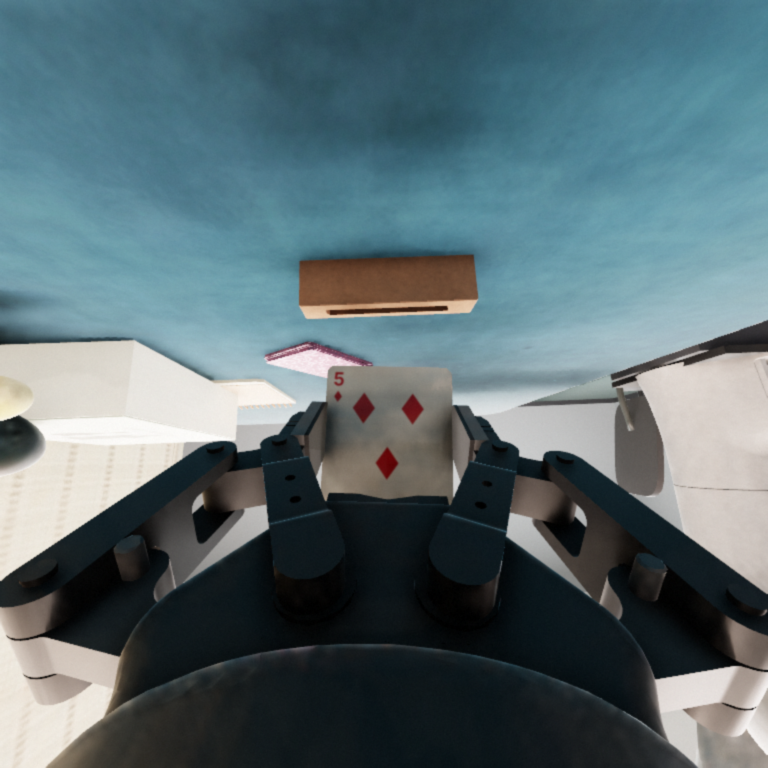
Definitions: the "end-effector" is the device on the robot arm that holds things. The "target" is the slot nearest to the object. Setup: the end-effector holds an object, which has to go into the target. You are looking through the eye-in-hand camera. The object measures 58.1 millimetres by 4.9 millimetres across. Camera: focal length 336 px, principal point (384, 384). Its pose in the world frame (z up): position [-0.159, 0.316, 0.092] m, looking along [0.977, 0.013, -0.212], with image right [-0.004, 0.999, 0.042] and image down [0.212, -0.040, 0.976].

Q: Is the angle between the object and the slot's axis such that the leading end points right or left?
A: Right
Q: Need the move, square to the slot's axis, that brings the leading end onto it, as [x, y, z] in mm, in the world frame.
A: [-2.1, 0.0, 0.0]
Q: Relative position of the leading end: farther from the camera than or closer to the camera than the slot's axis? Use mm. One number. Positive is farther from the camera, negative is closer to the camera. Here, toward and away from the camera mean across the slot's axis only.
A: 2.1
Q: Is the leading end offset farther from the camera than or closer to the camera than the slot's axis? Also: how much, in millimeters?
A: 2.1 mm farther
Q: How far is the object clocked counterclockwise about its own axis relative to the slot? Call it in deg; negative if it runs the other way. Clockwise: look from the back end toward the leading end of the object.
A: 1
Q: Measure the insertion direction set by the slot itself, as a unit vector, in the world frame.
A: [0.00, 0.00, -1.00]
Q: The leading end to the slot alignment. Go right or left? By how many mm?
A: 0.1 mm right
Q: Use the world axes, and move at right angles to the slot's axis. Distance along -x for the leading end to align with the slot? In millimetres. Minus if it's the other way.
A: 2.1
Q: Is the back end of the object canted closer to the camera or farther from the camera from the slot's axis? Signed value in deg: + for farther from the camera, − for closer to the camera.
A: 1
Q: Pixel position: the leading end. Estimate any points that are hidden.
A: (390, 367)
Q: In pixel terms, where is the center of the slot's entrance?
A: (387, 310)
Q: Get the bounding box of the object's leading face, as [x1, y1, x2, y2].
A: [329, 364, 451, 369]
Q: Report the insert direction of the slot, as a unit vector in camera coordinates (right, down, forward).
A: [-0.04, -0.98, 0.21]
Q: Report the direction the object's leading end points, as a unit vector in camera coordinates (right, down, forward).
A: [0.03, -0.98, 0.20]
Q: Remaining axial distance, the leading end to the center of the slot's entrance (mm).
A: 27.7 mm
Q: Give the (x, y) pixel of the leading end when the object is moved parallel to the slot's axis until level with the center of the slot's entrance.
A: (387, 312)
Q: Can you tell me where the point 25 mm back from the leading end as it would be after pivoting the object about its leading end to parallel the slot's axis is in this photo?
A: (392, 420)
